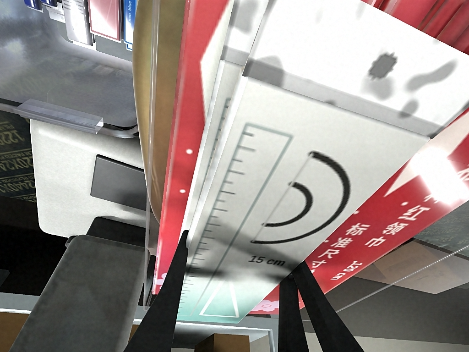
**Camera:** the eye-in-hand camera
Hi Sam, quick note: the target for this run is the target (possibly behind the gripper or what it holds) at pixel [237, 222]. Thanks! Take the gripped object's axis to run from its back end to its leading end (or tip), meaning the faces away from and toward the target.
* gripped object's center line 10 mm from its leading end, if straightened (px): (239, 270)

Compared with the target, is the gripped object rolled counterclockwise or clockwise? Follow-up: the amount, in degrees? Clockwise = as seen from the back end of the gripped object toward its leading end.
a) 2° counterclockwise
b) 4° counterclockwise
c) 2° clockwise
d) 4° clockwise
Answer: c
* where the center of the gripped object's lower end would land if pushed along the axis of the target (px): (237, 229)
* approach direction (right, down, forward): [-0.03, -0.69, 0.72]

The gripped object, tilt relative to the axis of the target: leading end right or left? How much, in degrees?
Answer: left, 1°

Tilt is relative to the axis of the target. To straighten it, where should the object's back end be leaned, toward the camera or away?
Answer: It should be leaned away from the camera.

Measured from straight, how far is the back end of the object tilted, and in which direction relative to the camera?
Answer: 2°, toward the camera
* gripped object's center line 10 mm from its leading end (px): (239, 270)
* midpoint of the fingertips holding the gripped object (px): (240, 241)
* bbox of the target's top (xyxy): [171, 26, 428, 288]
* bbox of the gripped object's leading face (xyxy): [164, 63, 416, 312]

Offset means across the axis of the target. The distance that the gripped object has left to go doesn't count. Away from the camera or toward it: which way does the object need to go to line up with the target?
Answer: toward
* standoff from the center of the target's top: 15.5 mm
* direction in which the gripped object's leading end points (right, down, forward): [-0.04, -0.66, 0.75]
